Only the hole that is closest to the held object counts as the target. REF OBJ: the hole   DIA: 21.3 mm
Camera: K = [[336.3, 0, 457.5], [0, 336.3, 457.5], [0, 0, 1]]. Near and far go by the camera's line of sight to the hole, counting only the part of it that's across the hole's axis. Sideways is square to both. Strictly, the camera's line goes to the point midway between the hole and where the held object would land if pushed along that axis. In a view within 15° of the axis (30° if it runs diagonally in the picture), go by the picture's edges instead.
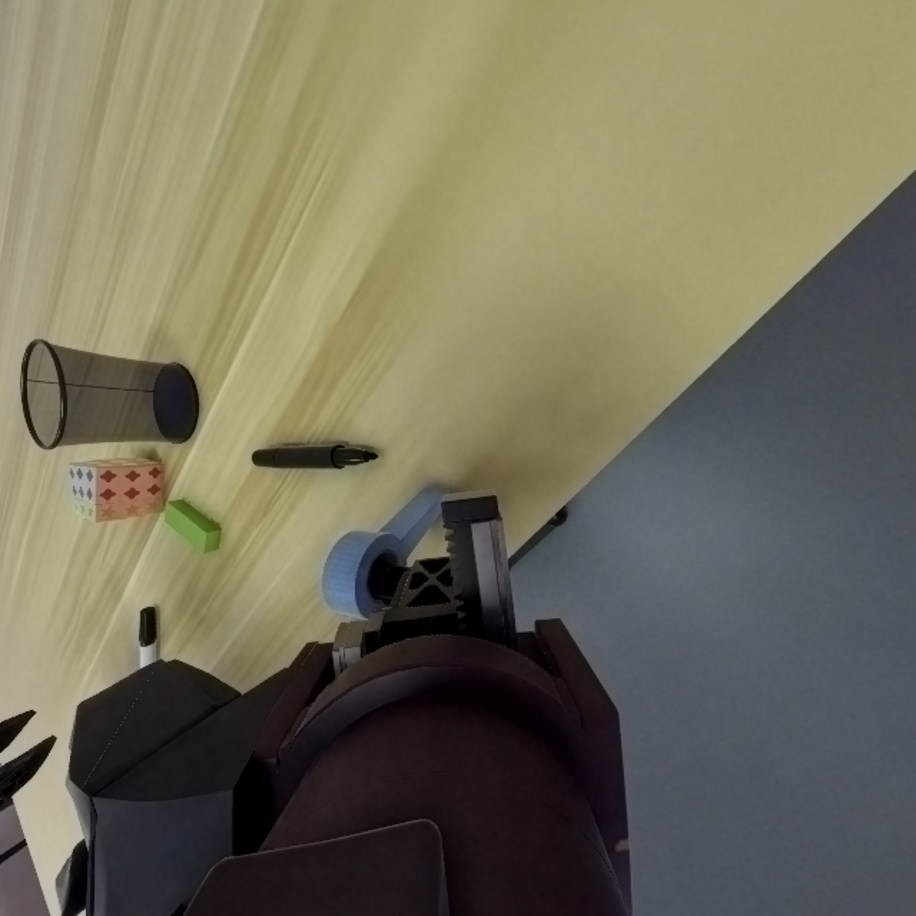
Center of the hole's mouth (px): (383,575)
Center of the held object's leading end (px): (392,585)
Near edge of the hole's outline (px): (369,572)
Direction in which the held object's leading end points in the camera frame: [-0.88, 0.08, 0.47]
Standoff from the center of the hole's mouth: 0.003 m
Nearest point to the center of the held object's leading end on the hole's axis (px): (388,576)
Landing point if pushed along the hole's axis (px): (388,585)

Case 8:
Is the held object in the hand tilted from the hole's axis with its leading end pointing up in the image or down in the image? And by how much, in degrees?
Down, 3°

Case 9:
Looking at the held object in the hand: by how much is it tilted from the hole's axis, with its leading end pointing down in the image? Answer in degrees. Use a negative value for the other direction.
3

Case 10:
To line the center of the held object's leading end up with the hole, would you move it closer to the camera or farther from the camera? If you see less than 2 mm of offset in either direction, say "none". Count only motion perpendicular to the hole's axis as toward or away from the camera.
Closer

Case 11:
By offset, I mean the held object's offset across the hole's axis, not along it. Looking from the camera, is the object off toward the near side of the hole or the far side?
Far side

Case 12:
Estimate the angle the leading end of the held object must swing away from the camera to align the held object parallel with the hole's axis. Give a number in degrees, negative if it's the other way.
-4
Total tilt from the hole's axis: 5°
